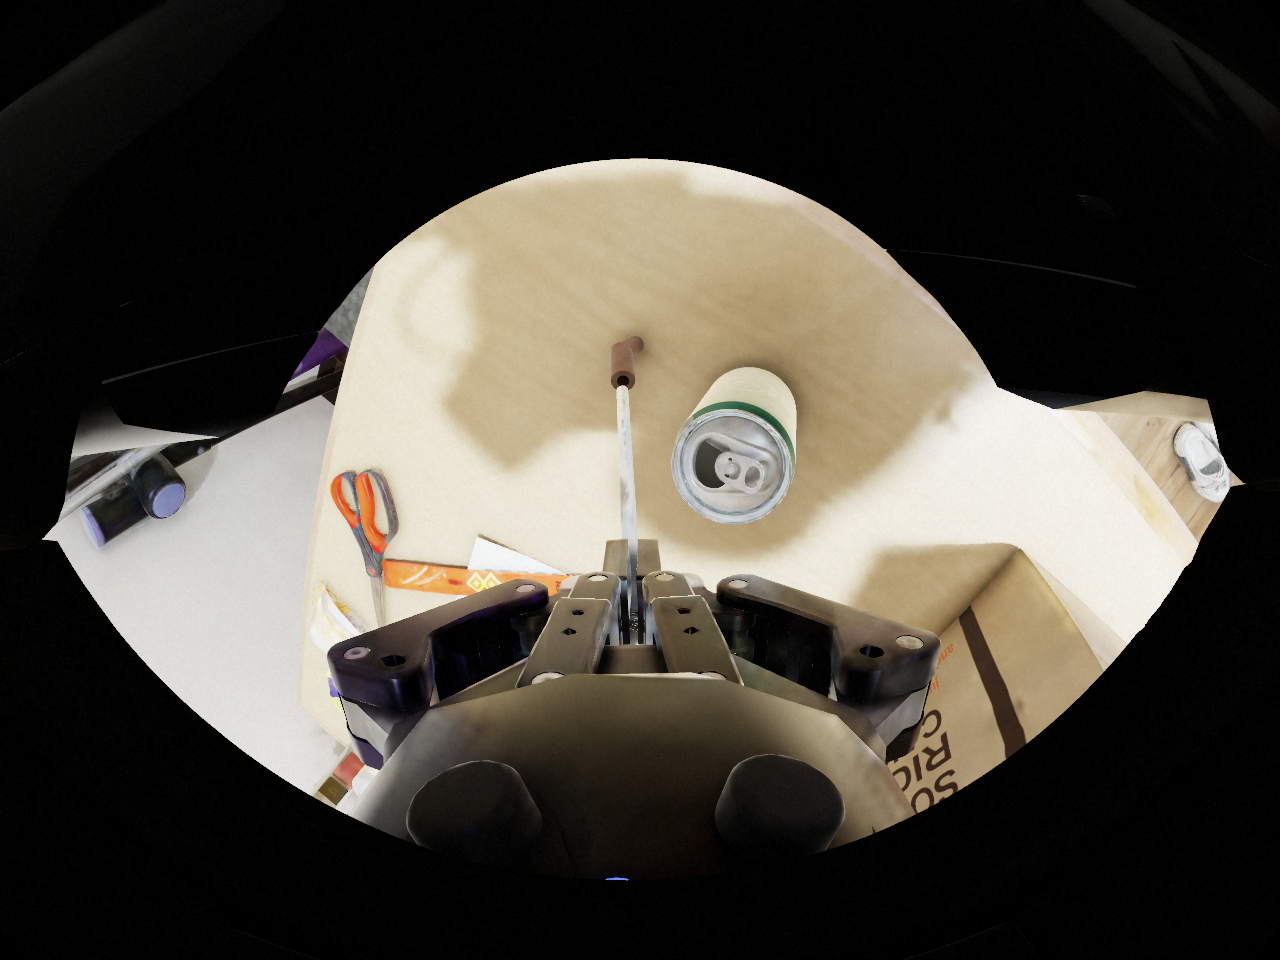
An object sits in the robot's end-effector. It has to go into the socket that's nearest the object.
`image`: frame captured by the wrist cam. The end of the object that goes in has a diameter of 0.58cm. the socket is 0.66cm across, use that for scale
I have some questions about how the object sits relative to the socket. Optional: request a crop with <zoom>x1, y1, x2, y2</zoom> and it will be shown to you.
<zoom>580, 340, 680, 440</zoom>
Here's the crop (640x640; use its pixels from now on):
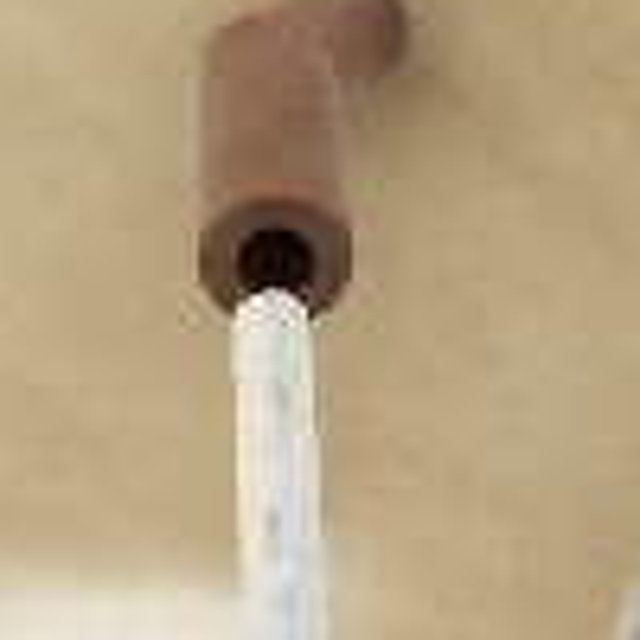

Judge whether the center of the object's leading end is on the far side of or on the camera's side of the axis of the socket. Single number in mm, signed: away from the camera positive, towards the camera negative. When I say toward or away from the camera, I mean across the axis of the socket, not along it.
-2.1

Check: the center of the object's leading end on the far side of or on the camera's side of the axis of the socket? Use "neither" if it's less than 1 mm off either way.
Camera's side

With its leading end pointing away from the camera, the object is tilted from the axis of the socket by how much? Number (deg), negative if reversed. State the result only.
-0.3

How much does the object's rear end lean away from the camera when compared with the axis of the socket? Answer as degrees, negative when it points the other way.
0.3
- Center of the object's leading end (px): [271, 323]
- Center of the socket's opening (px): [276, 262]
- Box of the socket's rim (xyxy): [236, 227, 316, 297]
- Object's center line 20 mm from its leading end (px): [277, 458]
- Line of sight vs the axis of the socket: 29.1 degrees
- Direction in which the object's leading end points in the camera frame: [-0.05, -0.64, 0.77]
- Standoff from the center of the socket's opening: 13.6 mm
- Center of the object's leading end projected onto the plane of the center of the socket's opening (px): [266, 241]
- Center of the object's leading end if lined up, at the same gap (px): [281, 345]
